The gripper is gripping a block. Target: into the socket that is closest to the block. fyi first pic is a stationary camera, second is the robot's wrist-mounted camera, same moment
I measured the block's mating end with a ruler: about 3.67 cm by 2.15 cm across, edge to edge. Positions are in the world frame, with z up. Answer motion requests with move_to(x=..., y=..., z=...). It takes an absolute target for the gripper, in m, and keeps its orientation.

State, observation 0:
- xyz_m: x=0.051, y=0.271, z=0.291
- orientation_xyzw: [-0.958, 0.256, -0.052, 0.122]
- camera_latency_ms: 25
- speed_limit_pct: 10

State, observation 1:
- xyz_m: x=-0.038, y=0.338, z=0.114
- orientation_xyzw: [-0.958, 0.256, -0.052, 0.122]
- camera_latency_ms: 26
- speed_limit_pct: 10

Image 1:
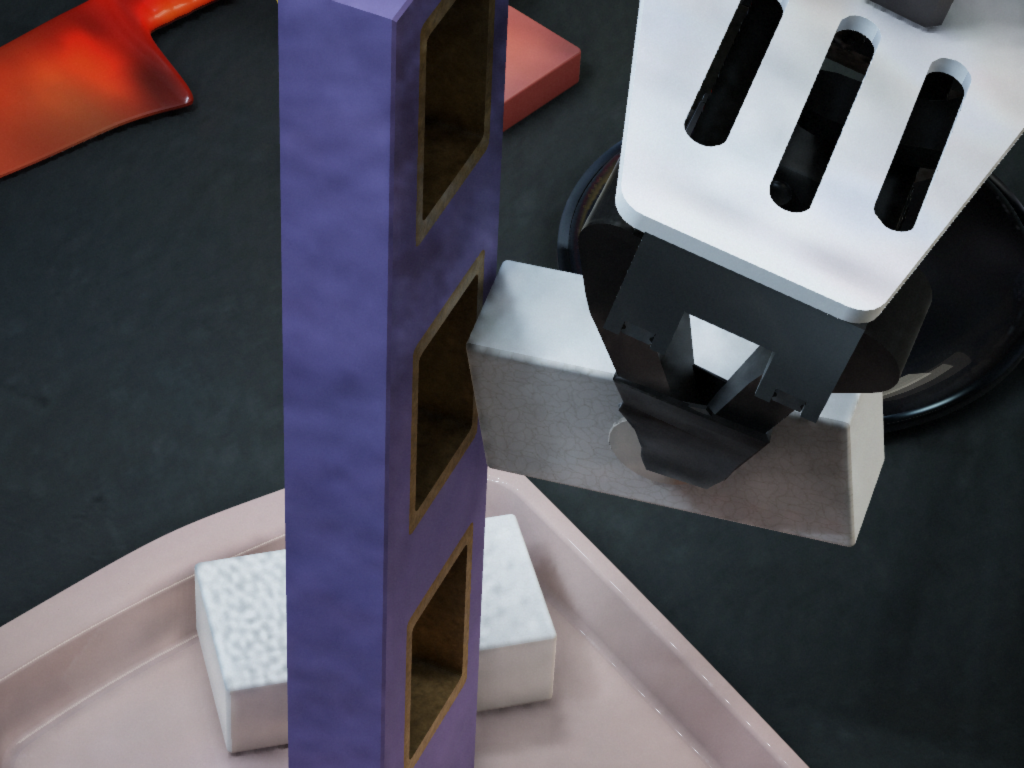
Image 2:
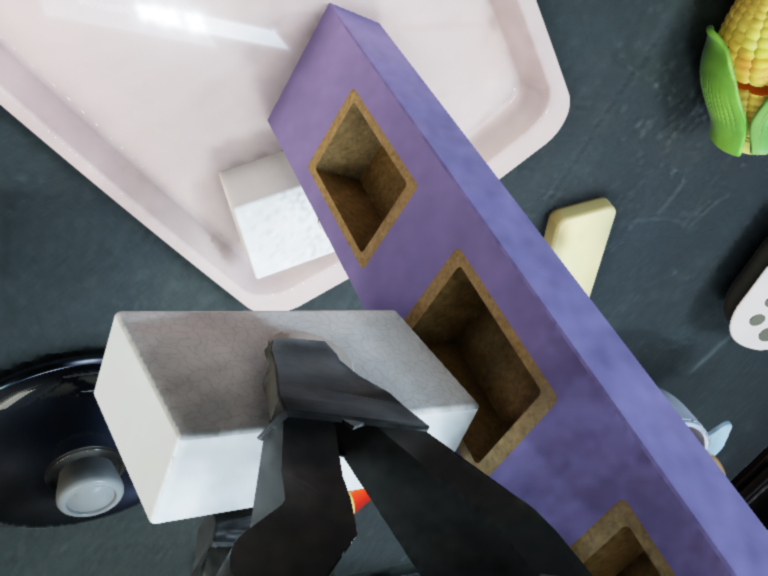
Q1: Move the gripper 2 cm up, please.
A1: move_to(x=-0.038, y=0.338, z=0.134)

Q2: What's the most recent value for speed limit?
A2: 10%

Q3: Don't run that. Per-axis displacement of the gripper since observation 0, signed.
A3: x=-0.089, y=0.067, z=-0.177
